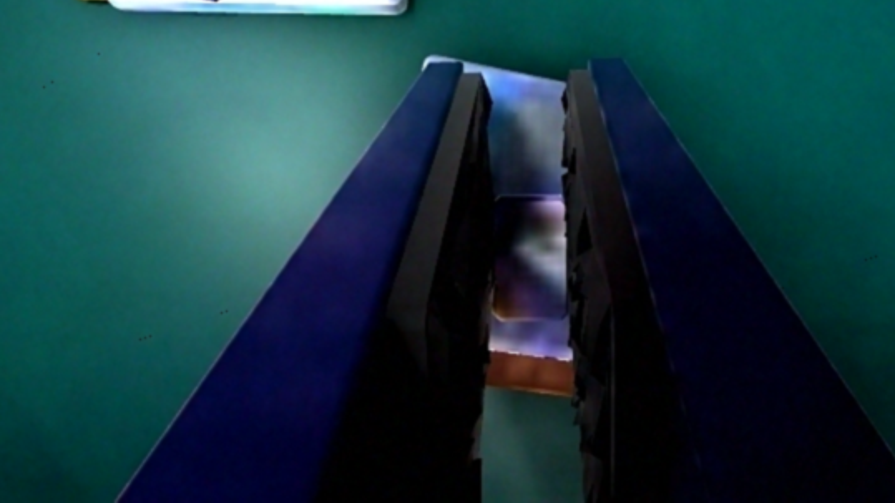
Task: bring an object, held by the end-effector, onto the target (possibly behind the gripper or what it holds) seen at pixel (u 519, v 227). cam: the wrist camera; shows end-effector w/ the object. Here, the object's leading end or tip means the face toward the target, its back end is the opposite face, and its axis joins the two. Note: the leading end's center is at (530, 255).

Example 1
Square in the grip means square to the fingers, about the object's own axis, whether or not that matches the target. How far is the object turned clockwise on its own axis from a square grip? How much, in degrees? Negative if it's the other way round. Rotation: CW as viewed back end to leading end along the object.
+1
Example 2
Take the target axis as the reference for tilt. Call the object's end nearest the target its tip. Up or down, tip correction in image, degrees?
Down 7°
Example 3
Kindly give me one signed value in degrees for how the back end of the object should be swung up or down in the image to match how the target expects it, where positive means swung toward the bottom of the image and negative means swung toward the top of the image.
-7°
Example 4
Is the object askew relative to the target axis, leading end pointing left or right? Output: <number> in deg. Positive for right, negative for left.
+3
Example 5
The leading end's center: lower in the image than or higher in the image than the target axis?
Lower
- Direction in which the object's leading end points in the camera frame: [0.02, -0.04, 1.00]
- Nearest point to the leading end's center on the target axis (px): (522, 227)
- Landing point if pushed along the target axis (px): (527, 252)
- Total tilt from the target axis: 8°
